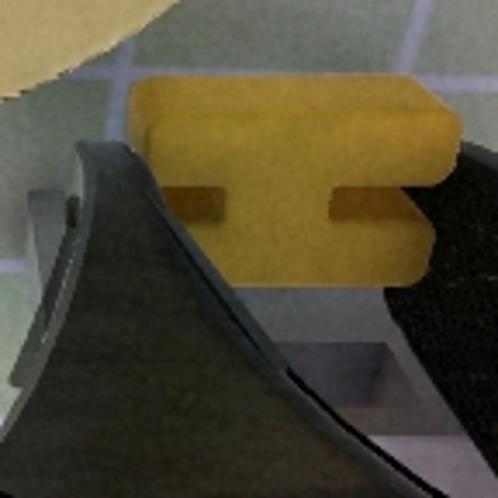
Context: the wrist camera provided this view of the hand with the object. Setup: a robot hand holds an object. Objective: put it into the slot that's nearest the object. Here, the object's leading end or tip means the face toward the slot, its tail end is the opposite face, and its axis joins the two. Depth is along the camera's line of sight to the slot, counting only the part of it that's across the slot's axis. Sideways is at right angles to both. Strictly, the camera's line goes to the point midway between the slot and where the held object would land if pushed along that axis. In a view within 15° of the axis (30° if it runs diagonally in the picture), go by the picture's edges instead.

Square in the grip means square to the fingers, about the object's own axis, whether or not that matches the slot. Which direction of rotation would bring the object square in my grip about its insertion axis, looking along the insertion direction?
Counterclockwise

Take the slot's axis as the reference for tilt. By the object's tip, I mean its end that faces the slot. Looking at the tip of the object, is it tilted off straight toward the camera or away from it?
Toward

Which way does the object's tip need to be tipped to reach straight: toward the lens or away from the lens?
Away from the lens, by 2.6°.

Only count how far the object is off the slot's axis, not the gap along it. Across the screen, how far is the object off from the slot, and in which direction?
3.5 mm to the left

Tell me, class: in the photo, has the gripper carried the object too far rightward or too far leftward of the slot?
It has carried it too far leftward.

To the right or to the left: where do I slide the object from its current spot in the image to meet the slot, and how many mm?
To the right, 3.5 mm

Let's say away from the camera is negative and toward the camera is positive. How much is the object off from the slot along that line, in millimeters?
+2.6 mm

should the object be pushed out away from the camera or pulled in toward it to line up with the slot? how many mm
pushed out away from the camera, 2.6 mm

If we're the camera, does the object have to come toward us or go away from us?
away from us
